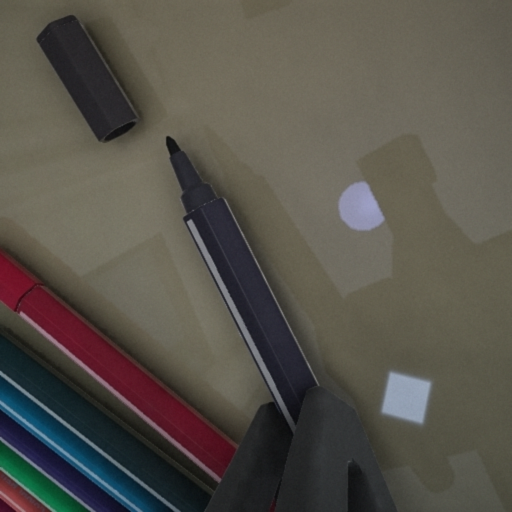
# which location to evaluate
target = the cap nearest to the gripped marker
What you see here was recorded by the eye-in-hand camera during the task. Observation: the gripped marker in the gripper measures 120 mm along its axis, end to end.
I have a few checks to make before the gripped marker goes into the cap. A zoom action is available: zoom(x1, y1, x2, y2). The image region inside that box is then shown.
zoom(0, 20, 280, 300)
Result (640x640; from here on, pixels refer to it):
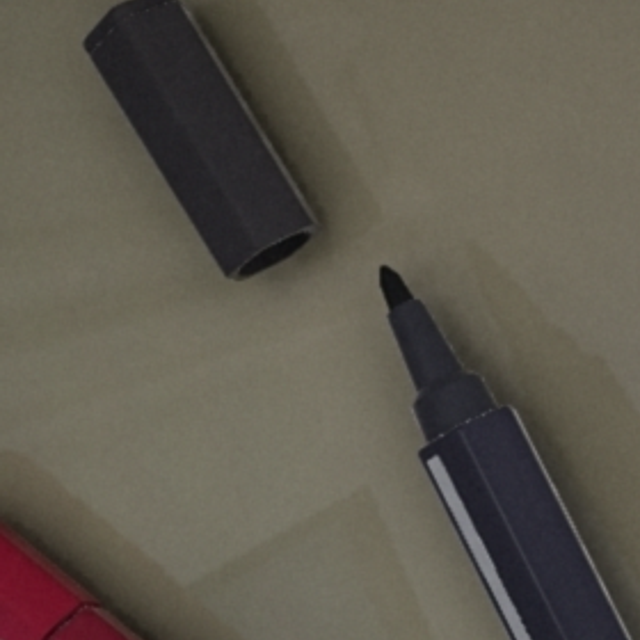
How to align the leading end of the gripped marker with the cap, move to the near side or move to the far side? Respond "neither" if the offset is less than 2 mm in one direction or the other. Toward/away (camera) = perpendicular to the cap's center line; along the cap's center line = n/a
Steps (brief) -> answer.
Leading end at (381, 264), cap at (275, 253)
Gap along the axis ≈ 7.6 mm
Pushed straight in, it lands at (338, 193)
Its miss has a component of 19.8 px to the near side
Scale that way ≈ 2.28 px/mm
Offset = 19.8 / 2.28 = 8.7 mm
Answer: Far side
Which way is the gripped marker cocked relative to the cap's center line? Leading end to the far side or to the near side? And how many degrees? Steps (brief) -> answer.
If it were straight, the gripped marker would be seen about 81° from end-on
It's seen about 75° from end-on
Its tail end leans 81 - 75 = 6° to the near side, so its leading end points to the far side
Answer: 6 degrees to the far side
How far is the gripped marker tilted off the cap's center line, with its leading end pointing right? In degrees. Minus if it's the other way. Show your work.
Leading end at (381, 264)
30 mm back along its center line: (524, 546)
If it were straight, that would be at (544, 534)
The difference has a component of 24.6 px left
At about 10.43 px/mm, that's 24.6 / 10.43 = 2.4 mm
Its tail end leans asin(2.4 / 30) = 5° that way, so its leading end points right
Answer: 5
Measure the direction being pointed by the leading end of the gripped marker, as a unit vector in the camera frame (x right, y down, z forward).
[-0.45, -0.89, 0.01]
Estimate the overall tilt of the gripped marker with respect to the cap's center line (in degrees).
7
